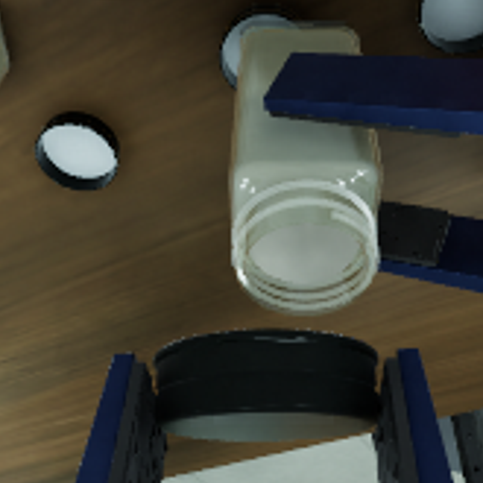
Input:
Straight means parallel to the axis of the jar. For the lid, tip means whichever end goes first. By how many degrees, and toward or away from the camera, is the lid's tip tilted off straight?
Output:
23 degrees, toward the camera.

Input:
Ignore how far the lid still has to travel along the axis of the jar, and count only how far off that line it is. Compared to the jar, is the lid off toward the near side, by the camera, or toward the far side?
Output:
Toward the near side, 20 mm.

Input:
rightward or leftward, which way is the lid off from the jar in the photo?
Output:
leftward

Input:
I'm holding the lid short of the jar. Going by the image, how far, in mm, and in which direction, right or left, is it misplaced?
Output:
9 mm, left

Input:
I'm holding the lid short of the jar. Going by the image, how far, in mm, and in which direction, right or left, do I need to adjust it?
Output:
9 mm, right
